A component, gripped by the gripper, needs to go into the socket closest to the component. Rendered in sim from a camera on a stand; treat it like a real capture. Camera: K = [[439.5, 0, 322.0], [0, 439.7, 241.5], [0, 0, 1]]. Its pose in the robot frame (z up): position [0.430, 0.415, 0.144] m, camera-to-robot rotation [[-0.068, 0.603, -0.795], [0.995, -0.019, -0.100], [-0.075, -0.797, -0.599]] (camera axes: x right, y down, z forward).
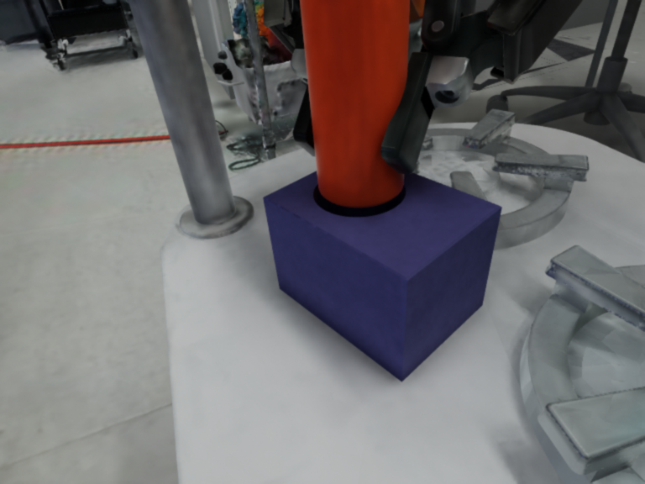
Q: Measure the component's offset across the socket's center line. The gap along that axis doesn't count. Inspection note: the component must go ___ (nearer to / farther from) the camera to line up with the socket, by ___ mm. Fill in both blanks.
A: Nearer to, 2.6 mm

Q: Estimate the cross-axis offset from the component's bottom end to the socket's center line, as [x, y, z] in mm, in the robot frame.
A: [2.6, -0.7, 0.0]

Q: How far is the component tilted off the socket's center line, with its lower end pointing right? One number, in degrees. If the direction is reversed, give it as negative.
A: 0

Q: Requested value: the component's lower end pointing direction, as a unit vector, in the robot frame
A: [0.00, 0.01, -1.00]
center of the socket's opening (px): (359, 191)
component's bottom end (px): (360, 186)
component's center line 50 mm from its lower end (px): (356, 58)
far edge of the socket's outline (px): (358, 169)
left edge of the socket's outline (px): (313, 193)
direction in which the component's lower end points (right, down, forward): [0.08, 0.79, 0.60]
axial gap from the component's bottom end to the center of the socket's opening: 0.9 mm
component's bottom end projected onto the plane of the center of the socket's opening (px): (360, 188)
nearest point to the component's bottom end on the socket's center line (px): (359, 189)
